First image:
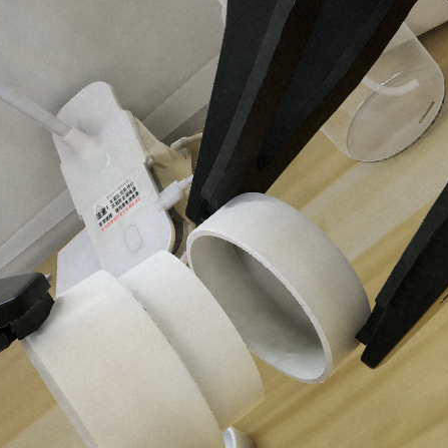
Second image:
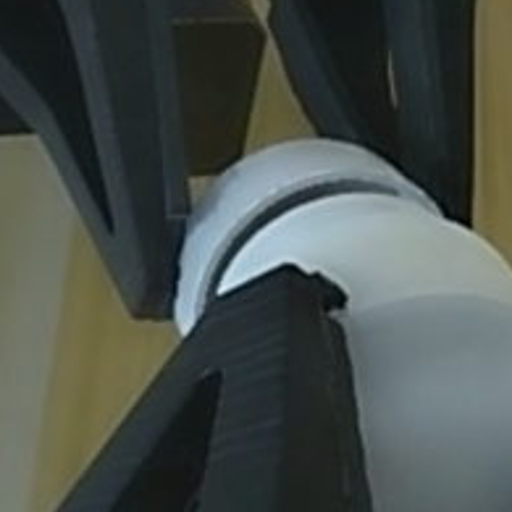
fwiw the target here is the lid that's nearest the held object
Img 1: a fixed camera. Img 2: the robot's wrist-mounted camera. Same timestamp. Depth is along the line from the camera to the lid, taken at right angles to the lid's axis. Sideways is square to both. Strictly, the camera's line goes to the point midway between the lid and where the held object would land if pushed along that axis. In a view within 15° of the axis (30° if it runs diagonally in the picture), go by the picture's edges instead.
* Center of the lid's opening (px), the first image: x=254, y=308
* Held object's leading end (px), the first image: x=208, y=326
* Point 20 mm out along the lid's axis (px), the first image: x=166, y=393
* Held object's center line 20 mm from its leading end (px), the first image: x=98, y=405
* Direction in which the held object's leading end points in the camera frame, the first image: [0.75, -0.49, 0.43]
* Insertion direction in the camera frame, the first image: [0.64, -0.55, 0.53]
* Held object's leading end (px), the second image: x=345, y=313
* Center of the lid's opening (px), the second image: x=330, y=302
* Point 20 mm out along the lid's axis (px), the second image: x=405, y=390
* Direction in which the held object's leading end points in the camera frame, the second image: [-0.20, -0.31, 0.93]
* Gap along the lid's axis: 9 mm
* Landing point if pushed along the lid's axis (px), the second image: x=315, y=277
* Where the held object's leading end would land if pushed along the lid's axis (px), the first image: x=246, y=291

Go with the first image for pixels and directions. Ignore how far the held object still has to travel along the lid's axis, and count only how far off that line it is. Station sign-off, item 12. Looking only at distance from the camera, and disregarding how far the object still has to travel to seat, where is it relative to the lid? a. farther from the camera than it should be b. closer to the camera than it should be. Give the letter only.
b

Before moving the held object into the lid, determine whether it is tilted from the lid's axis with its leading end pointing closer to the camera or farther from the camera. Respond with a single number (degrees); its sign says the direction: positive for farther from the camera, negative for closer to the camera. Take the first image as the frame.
-6

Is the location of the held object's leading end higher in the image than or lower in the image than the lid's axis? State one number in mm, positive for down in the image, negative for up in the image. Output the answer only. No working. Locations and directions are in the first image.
-3

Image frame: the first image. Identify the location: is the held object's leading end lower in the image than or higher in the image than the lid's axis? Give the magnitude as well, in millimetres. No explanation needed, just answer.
Higher, 3 mm

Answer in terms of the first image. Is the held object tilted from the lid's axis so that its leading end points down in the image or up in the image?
Down

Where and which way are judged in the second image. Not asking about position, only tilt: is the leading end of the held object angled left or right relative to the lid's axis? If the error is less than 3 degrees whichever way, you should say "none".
Right

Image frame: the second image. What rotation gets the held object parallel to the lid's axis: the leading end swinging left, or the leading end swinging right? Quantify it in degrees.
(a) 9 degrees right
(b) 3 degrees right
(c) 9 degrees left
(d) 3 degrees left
c
